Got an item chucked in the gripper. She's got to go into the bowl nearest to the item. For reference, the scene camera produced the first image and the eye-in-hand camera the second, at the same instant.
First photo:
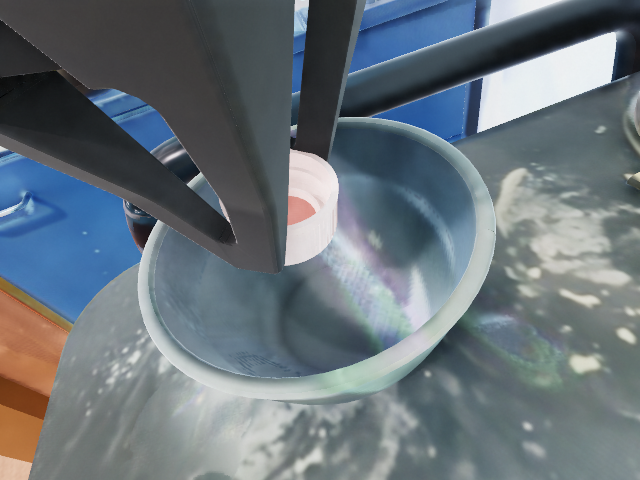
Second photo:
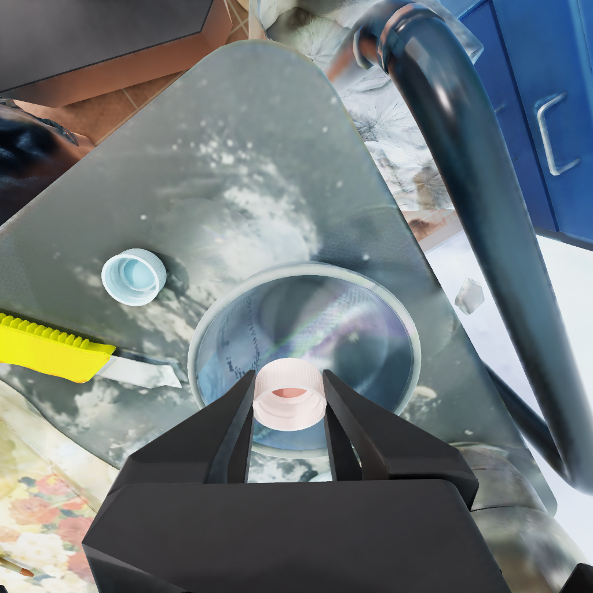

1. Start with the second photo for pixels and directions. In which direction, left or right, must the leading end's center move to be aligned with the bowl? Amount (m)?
0.008 m right

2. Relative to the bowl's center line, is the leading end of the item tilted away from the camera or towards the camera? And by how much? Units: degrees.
11° towards

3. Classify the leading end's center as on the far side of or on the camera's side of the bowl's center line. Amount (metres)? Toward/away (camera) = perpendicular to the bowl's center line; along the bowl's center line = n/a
0.002 m to the camera's side

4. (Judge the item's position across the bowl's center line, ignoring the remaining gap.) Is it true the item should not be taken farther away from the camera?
No
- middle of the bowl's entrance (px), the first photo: (302,213)
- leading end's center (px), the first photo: (285,225)
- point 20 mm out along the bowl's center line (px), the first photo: (283,162)
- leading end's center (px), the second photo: (289,379)
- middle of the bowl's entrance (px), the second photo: (306,377)
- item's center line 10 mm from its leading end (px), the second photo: (289,397)
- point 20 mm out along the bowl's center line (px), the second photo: (309,408)
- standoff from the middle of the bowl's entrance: 0.003 m
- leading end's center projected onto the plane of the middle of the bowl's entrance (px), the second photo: (288,375)
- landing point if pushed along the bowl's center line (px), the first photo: (288,232)

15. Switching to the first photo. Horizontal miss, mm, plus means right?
-6 mm
